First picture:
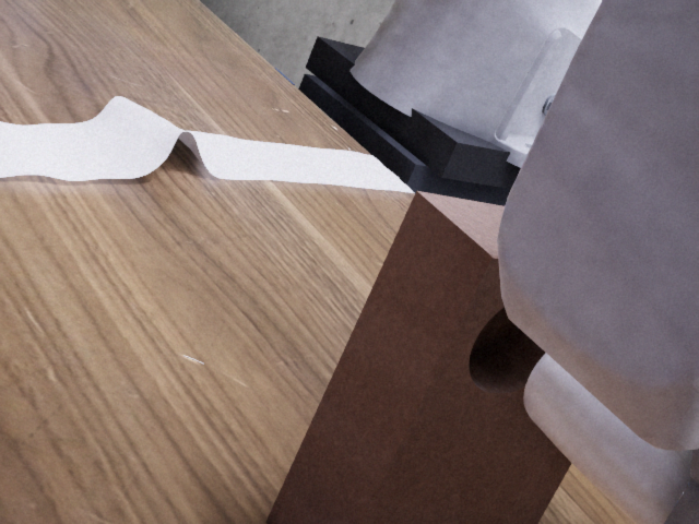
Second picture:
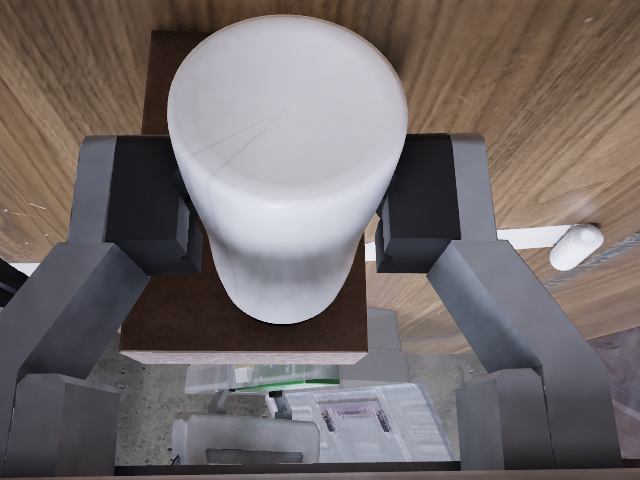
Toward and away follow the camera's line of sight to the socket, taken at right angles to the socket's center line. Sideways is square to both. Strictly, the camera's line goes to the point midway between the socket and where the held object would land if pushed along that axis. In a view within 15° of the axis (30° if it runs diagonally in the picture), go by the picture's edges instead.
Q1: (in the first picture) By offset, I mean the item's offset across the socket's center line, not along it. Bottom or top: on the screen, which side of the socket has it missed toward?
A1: top

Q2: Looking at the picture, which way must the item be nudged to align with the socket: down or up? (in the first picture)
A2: Down
